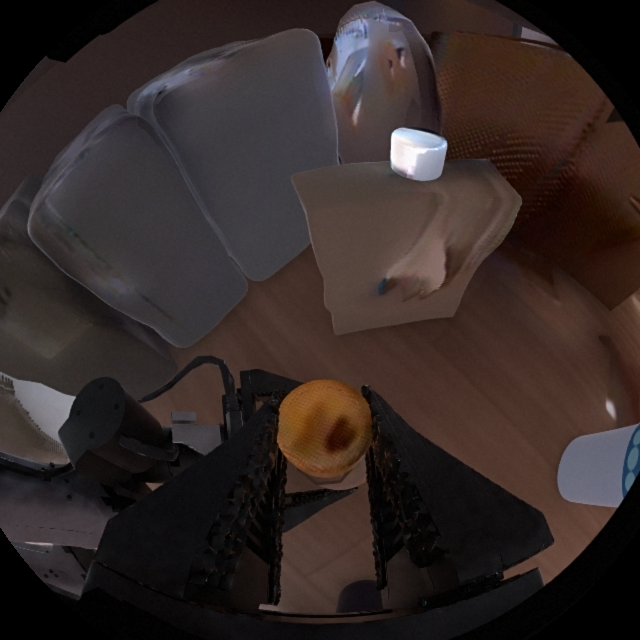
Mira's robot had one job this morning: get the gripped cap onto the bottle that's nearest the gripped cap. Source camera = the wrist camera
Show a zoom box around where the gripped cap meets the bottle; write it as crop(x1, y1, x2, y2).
crop(240, 360, 390, 510)
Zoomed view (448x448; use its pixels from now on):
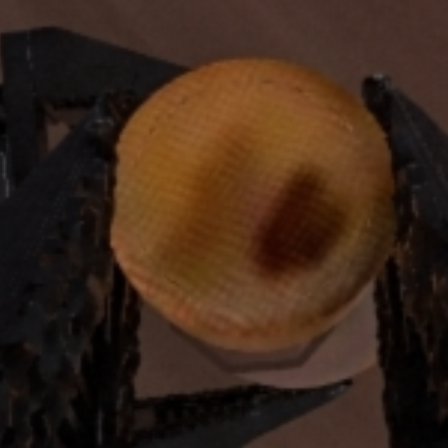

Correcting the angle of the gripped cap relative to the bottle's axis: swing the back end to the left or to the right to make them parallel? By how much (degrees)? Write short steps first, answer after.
Leading end at (255, 228)
10 mm back along its center line: (253, 210)
If it were straight, that would be at (244, 230)
The difference has a component of 8.6 px to the right
At about 8.69 px/mm, that's 8.6 / 8.69 = 1.0 mm
Its back end leans asin(1.0 / 10) = 6° that way, so its leading end points to the left
=> 6° left

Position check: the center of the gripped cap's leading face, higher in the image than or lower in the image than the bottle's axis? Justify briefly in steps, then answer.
Leading end at (255, 228), bottle at (253, 286)
Gap along the axis ≈ 9.8 mm
Pushed straight on, it lands at (264, 227)
Its miss has a component of 59.2 px toward the top of the picture
Scale that way ≈ 6.99 px/mm
Offset = 59.2 / 6.99 = 8.5 mm
=> higher

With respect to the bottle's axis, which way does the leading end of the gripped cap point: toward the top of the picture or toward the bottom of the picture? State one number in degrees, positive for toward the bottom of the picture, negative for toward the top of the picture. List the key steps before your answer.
Leading end at (255, 228)
10 mm back along its center line: (253, 210)
If it were straight, that would be at (244, 230)
The difference has a component of 20.0 px toward the top of the picture
At about 8.5 px/mm, that's 20.0 / 8.5 = 2.4 mm
Its back end leans asin(2.4 / 10) = 14° that way, so its leading end points toward the bottom of the picture
=> 14

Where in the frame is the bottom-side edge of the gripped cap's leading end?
(254, 352)

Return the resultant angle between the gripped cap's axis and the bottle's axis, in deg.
15
